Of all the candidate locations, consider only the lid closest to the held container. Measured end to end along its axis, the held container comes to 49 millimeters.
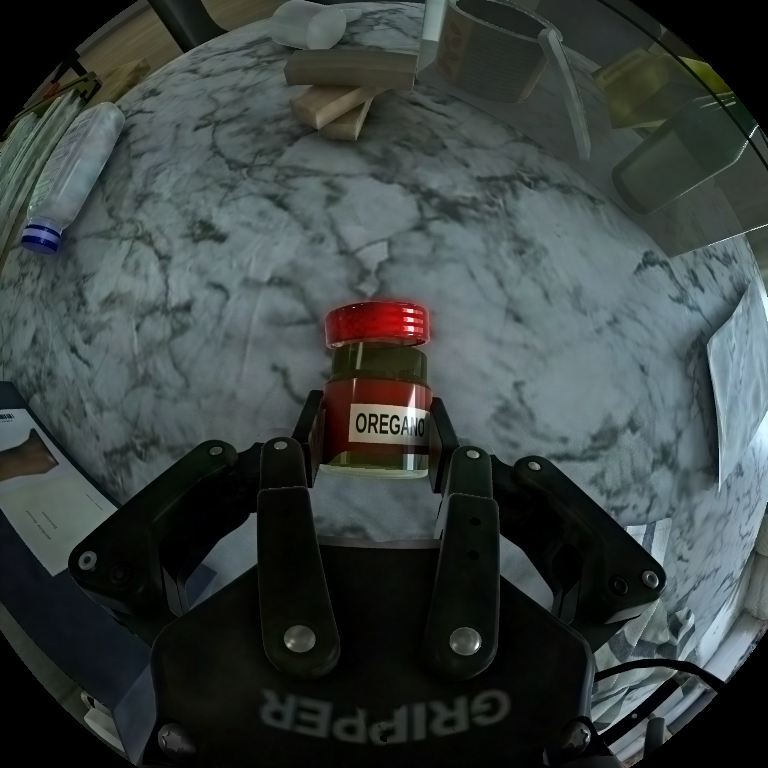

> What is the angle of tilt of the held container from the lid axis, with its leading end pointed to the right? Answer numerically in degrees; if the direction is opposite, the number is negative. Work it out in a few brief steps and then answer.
Leading end at (379, 358)
30 mm back along its center line: (376, 429)
If it were straight, that would be at (383, 428)
The difference has a component of 7.2 px to the left
At about 2.41 px/mm, that's 7.2 / 2.41 = 3.0 mm
Its back end leans asin(3.0 / 30) = 6° that way, so its leading end points to the right
=> 6
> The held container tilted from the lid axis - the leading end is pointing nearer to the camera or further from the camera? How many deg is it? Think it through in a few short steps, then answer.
If it were straight, the held container would be seen about 85° from end-on
It's seen about 72° from end-on
Its back end leans 85 - 72 = 13° nearer to the camera, so its leading end points further from the camera
=> further, 13°
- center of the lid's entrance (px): (378, 344)
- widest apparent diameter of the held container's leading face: 94 px
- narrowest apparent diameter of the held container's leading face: 29 px
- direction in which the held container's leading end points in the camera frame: [0.04, -0.97, 0.23]
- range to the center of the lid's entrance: 13.3 cm
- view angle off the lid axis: 82°
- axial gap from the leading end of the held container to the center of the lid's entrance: 5.8 mm
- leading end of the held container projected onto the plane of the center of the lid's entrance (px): (379, 344)
